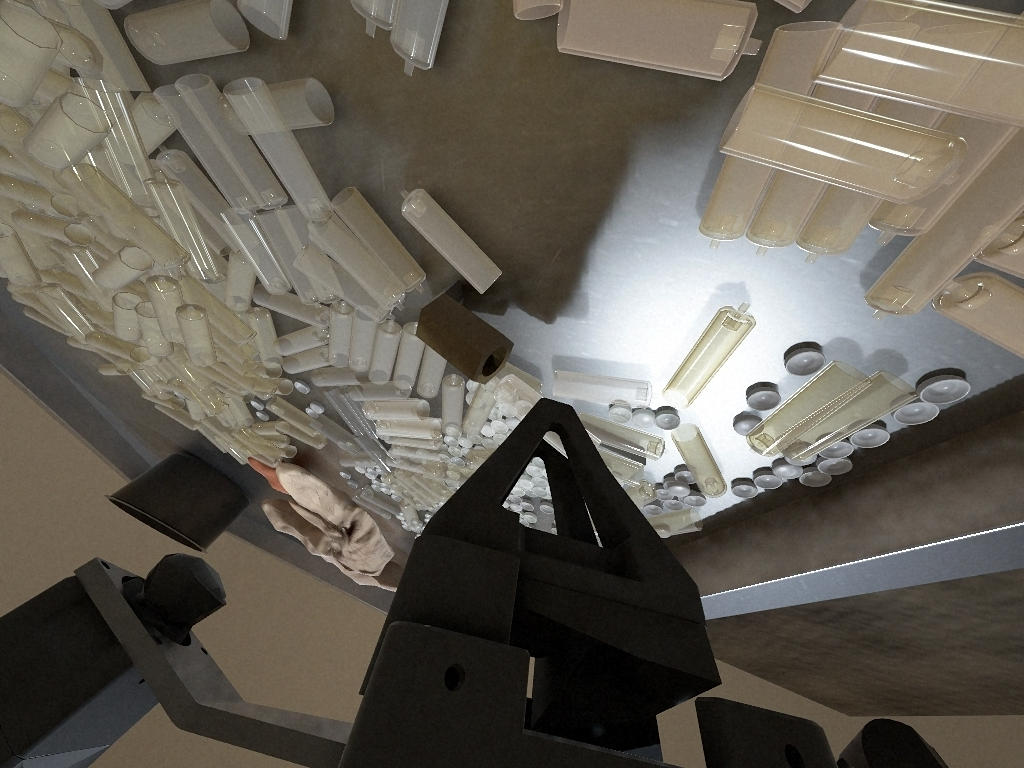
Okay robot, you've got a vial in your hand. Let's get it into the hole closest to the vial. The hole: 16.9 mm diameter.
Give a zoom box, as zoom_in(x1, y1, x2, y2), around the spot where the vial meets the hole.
zoom_in(430, 330, 530, 430)
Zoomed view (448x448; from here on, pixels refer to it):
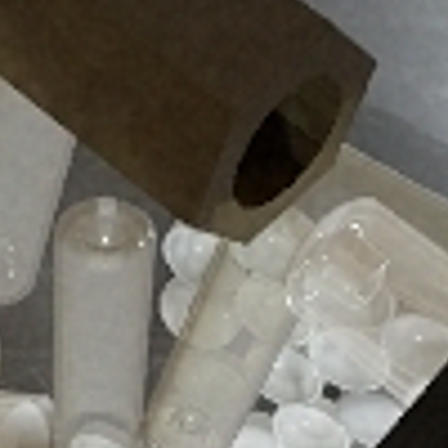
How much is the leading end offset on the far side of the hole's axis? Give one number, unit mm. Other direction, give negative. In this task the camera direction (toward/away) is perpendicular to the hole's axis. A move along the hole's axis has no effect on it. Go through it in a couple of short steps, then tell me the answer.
Leading end at [291, 222], hole at [289, 142]
Gap along the axis ≈ 4.9 mm
Pushed straight in, it lands at [256, 196]
Its miss has a component of 6.6 px to the far side
Scale that way ≈ 3.8 px/mm
Offset = 6.6 / 3.8 = 1.7 mm
So: 1.7
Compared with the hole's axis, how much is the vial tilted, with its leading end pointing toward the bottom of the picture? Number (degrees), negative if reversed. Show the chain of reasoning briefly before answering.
Leading end at [291, 222]
20 mm back along its center line: [438, 338]
If it were straight, that would be at [439, 337]
The difference has a component of 1.2 px toward the bottom of the picture
At about 10.06 px/mm, that's 1.2 / 10.06 = 0.1 mm
Its tail end leans asin(0.1 / 20) = 0° that way
So: 0
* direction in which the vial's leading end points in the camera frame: [-0.75, -0.58, 0.31]
